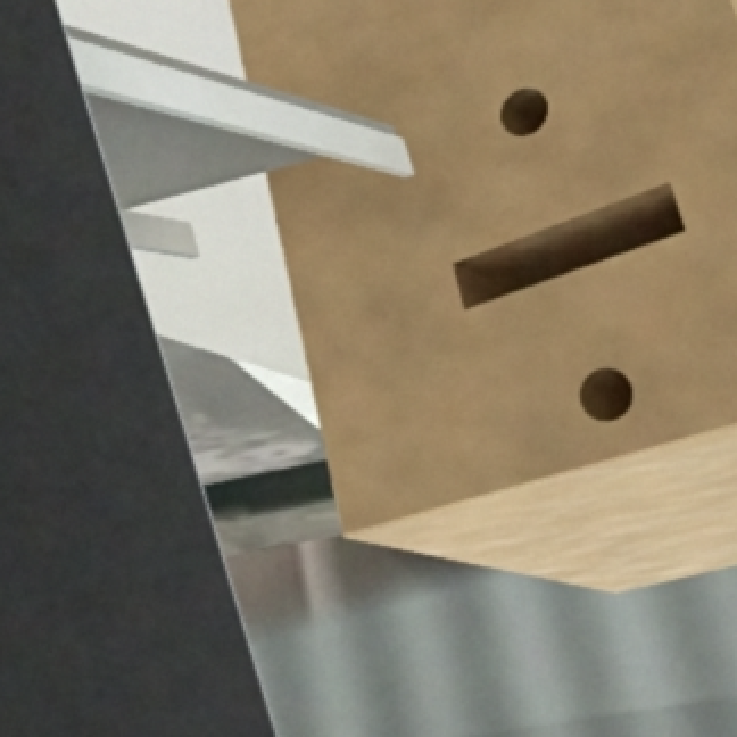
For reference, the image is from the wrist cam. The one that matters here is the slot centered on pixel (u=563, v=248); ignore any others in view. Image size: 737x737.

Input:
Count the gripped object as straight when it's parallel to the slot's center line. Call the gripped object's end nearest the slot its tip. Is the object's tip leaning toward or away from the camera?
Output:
It's leaning away from the camera.

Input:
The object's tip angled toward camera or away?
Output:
away

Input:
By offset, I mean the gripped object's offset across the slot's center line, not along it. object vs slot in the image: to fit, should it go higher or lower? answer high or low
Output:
high

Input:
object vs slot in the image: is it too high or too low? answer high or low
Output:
low

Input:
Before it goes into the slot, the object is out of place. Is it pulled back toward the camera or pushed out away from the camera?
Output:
Pushed out

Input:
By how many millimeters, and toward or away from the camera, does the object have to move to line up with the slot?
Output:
4 mm toward the camera.

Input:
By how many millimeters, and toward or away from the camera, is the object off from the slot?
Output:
4 mm away from the camera.

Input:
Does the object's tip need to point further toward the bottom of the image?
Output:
Yes

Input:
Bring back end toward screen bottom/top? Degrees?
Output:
Toward screen top, 4.1°

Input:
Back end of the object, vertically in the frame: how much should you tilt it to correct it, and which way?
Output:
4.1°, up
